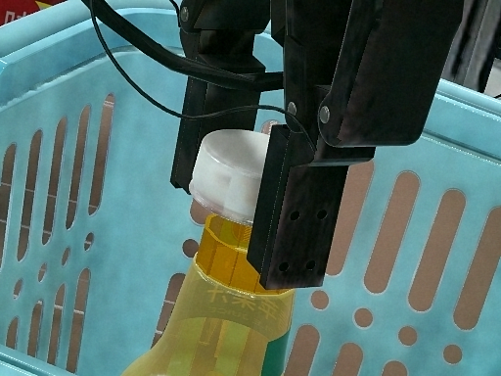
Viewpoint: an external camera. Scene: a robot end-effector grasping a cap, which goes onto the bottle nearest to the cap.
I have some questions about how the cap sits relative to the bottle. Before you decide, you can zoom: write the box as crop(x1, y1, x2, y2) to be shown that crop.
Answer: crop(130, 90, 380, 340)
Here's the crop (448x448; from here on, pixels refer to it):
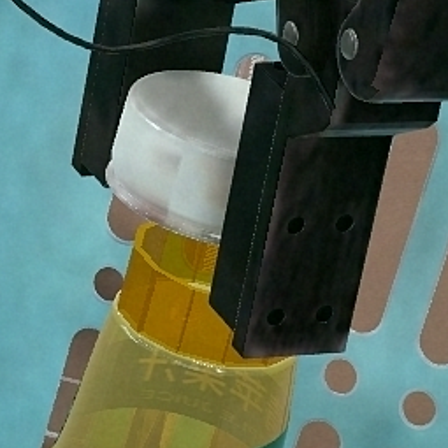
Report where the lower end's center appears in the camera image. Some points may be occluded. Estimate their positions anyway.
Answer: (213, 200)
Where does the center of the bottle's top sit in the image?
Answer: (224, 259)
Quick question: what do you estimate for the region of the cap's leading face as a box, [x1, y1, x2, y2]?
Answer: [105, 152, 320, 251]
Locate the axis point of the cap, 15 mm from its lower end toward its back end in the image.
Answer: (234, 123)
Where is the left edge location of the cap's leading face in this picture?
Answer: (106, 170)
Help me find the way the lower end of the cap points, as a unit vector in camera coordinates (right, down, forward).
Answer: [-0.25, 0.90, 0.37]
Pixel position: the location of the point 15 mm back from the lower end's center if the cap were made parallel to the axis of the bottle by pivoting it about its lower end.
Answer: (234, 123)
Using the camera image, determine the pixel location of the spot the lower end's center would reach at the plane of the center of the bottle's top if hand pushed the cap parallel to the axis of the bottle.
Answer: (201, 242)
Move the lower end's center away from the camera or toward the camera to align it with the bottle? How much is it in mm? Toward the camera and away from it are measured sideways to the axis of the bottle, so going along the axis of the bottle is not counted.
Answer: toward, 4 mm
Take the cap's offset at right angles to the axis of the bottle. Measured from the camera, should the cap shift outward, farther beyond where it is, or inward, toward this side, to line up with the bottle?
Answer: Inward
